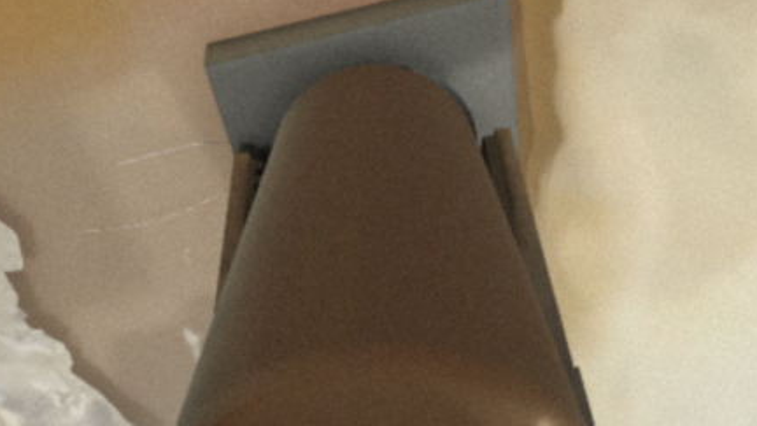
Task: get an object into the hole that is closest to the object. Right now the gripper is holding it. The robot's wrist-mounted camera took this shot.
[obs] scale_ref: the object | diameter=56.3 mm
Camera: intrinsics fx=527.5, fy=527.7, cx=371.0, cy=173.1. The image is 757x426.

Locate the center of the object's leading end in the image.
(375, 163)

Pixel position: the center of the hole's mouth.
(387, 163)

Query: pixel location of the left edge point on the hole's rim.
(289, 172)

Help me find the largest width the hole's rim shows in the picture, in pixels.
195 px

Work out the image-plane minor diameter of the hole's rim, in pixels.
173 px

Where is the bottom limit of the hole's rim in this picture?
(386, 247)

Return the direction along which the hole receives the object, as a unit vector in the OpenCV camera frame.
[-0.25, -0.38, 0.89]

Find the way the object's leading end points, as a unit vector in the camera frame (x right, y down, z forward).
[0.00, -0.40, 0.92]

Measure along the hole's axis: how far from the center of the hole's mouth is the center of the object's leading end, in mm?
6.7 mm

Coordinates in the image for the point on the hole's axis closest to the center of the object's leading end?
(393, 171)

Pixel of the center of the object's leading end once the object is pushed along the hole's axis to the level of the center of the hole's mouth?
(369, 154)

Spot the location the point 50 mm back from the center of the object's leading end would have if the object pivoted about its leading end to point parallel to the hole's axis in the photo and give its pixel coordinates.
(440, 256)

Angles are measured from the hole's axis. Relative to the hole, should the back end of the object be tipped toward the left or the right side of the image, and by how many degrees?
Toward the right side, 15 degrees

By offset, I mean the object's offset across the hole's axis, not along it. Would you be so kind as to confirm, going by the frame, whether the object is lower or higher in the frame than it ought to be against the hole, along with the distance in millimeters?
Higher, 3.2 mm
